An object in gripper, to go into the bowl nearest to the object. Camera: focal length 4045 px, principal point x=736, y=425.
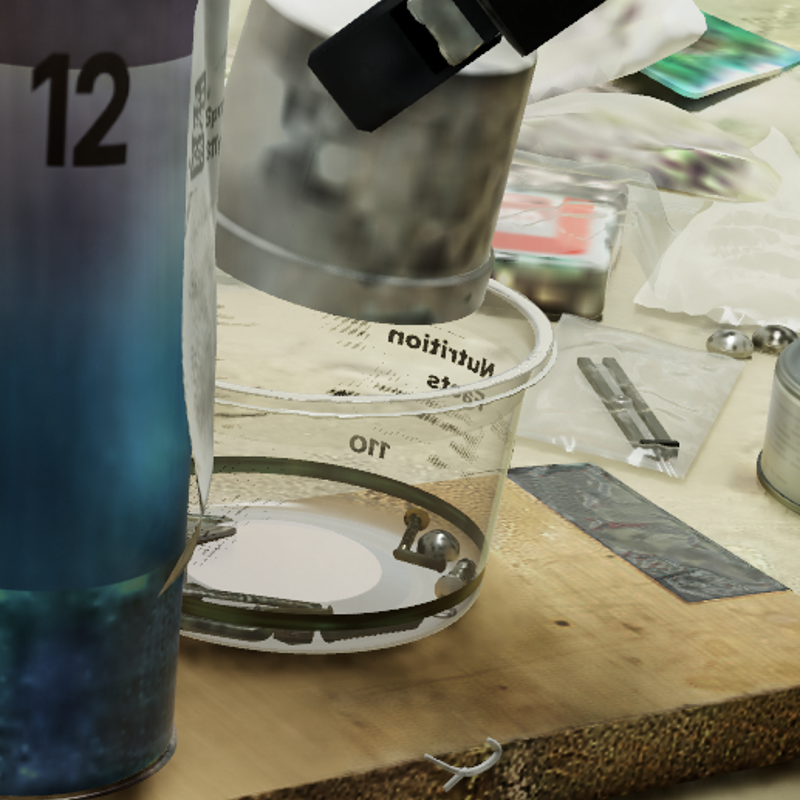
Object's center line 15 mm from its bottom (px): x=349, y=195
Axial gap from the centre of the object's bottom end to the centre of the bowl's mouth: 0.017 m
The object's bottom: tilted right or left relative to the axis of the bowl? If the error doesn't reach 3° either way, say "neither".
Left
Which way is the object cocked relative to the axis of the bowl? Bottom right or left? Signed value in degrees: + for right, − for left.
-9
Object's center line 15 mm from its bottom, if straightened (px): x=339, y=192
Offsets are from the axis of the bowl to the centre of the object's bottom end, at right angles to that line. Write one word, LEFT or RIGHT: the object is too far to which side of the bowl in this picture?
RIGHT
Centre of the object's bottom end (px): x=333, y=255
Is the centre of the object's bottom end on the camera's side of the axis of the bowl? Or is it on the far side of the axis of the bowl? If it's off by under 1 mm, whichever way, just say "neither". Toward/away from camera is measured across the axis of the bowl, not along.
Camera's side
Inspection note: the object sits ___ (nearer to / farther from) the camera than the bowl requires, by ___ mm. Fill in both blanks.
Nearer to, 10 mm
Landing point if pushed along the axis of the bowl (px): x=325, y=328
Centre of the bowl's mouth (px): x=303, y=312
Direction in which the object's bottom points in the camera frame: [-0.29, 0.88, 0.37]
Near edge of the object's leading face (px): x=326, y=313
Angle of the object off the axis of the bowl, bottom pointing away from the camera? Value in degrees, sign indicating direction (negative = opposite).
3
